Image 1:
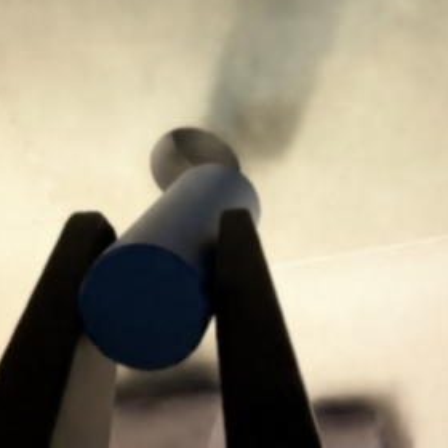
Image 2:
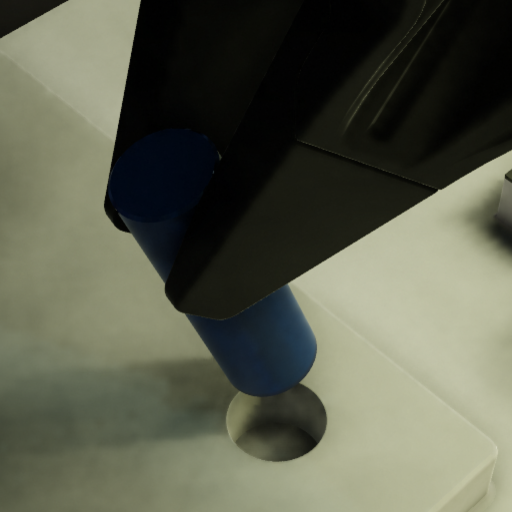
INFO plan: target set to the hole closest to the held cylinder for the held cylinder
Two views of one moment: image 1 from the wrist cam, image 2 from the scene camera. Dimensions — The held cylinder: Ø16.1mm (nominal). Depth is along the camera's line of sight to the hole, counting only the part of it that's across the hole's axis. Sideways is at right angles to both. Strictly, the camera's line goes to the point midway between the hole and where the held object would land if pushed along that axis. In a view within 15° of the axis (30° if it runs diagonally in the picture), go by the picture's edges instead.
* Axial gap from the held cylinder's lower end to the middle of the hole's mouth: 9.6 mm
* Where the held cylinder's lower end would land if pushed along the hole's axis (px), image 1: (227,180)
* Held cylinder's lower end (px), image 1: (214,208)
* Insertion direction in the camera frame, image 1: [0.21, -0.46, 0.86]

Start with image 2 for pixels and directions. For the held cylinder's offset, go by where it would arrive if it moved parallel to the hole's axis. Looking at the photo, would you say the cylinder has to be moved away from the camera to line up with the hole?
No

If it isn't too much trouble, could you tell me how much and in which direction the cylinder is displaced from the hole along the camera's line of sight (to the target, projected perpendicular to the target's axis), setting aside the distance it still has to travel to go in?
6.1 mm away from the camera
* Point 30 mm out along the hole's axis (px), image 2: (278,308)
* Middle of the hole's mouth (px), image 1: (194,169)
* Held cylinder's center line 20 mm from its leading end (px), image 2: (231,290)
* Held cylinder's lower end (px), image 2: (271,356)

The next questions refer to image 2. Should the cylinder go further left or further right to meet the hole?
right
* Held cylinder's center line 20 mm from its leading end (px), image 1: (191,241)
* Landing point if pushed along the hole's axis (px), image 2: (270,389)
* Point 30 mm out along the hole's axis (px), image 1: (143,265)

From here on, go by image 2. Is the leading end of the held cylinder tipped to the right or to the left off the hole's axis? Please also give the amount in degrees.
18° right
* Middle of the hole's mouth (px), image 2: (276,418)

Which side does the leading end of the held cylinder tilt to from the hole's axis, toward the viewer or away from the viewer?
Away

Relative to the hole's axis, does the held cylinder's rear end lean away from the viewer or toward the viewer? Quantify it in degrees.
5° toward
